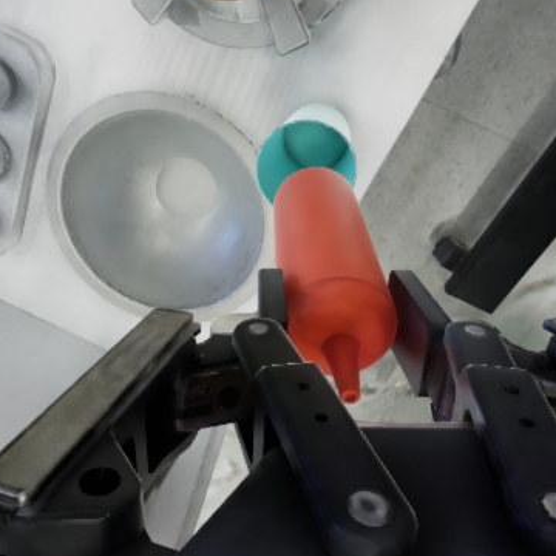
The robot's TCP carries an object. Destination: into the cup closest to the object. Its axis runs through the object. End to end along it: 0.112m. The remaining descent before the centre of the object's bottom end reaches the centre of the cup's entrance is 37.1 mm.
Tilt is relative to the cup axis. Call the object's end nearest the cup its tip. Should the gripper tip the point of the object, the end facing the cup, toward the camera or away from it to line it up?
Away from it
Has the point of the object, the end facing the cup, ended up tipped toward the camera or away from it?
Toward the camera
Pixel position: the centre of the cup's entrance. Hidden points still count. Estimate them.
(304, 171)
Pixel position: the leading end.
(313, 204)
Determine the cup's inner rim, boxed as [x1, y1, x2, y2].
[256, 122, 354, 217]
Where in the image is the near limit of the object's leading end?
(325, 166)
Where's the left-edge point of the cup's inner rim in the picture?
(257, 159)
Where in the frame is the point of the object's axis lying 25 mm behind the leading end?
(319, 232)
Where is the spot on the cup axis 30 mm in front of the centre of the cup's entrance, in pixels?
(298, 191)
